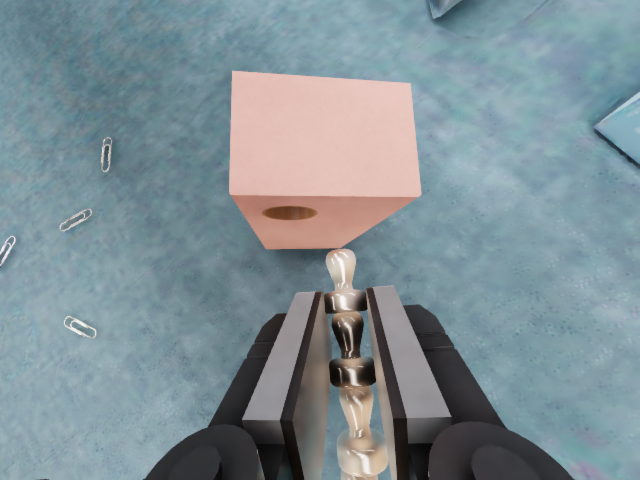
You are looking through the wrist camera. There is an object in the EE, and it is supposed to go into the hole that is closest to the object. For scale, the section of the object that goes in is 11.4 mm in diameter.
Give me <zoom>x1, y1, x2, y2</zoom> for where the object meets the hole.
<zoom>250, 140, 510, 400</zoom>
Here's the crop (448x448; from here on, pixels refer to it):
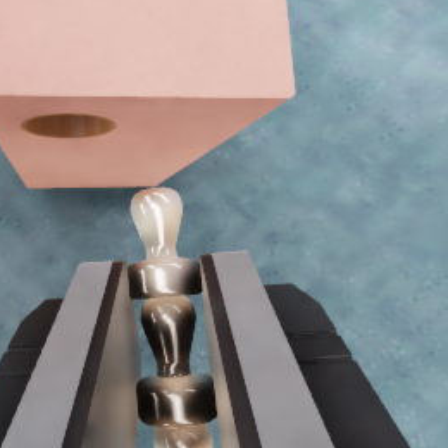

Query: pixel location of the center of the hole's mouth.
(68, 127)

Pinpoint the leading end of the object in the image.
(154, 190)

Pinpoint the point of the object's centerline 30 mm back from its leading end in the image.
(176, 394)

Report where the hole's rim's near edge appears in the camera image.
(64, 114)

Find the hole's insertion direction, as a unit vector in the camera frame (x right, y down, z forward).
[-0.03, -0.99, 0.16]

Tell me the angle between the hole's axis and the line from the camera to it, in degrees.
75°

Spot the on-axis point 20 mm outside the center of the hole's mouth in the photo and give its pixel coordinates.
(70, 240)

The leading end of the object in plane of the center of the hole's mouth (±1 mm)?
No

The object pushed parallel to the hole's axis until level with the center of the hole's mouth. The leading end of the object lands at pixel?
(151, 115)

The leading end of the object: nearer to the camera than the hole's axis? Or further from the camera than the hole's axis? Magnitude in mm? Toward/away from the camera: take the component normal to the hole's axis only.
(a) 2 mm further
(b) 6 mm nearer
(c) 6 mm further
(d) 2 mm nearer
b

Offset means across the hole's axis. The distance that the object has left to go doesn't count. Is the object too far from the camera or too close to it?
Too close to the camera, by 6 mm.

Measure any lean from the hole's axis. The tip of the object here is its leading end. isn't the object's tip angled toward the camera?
no

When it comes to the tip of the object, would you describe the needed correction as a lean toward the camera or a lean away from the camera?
Toward
